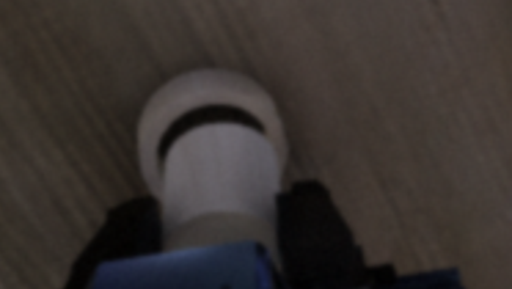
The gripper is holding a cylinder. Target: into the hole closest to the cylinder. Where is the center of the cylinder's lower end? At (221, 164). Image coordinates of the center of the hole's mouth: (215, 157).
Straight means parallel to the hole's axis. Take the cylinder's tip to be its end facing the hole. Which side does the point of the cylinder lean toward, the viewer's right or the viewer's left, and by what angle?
The viewer's right, 8°
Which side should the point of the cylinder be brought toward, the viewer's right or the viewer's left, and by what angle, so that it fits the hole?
The viewer's left, 8°
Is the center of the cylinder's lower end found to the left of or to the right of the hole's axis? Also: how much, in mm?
Right, 1.2 mm
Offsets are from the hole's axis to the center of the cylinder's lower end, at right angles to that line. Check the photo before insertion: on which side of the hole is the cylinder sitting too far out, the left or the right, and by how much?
The right, 1.2 mm
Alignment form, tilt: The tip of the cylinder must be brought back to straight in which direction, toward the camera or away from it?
The tip must be brought back 12° away from the camera.
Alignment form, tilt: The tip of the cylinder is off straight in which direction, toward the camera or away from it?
The tip is off straight by 12° toward the camera.
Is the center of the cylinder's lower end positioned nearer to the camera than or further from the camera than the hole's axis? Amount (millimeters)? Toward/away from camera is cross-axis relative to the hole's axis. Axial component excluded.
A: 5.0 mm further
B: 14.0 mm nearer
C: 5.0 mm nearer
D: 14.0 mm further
C
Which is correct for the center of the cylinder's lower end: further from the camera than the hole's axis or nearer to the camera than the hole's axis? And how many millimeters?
Nearer, 5.0 mm
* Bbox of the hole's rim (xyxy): [156, 105, 272, 206]
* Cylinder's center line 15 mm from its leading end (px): (223, 206)
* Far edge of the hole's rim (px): (226, 204)
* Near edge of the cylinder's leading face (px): (210, 123)
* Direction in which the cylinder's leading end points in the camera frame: [-0.13, -0.63, 0.77]
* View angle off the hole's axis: 30°
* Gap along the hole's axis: 13.4 mm
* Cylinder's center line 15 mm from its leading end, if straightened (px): (228, 194)
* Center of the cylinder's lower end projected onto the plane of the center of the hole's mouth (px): (216, 140)
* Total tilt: 15°
